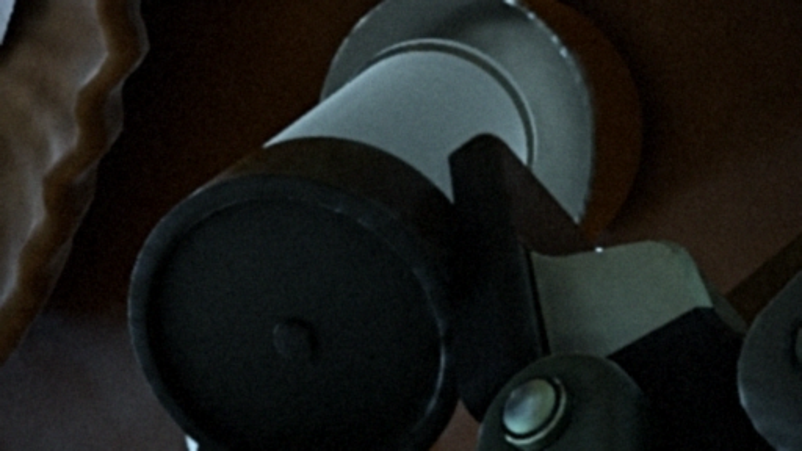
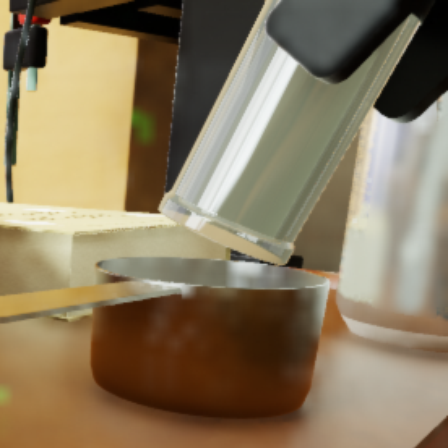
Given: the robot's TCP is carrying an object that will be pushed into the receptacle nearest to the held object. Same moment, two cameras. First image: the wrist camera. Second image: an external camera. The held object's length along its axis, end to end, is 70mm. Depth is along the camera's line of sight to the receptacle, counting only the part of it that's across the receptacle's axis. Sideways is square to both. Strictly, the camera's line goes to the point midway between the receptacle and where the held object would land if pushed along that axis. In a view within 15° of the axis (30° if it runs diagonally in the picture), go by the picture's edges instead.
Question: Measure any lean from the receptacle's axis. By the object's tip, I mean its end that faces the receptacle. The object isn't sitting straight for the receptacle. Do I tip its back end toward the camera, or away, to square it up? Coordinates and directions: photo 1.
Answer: Away

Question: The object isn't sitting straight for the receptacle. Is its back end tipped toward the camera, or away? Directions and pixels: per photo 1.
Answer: Toward

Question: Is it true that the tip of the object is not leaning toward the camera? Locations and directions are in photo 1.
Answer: Yes

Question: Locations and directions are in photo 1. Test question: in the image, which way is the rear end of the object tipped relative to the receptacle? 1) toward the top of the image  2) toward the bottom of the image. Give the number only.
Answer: 2

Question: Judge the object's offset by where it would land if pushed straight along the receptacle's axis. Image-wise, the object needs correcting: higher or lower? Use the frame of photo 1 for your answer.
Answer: Lower

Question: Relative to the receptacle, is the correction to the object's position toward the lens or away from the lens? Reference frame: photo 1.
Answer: Away from the lens

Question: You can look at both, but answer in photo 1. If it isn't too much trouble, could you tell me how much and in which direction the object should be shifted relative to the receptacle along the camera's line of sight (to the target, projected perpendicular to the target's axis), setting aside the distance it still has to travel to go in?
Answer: 3 mm away from the camera
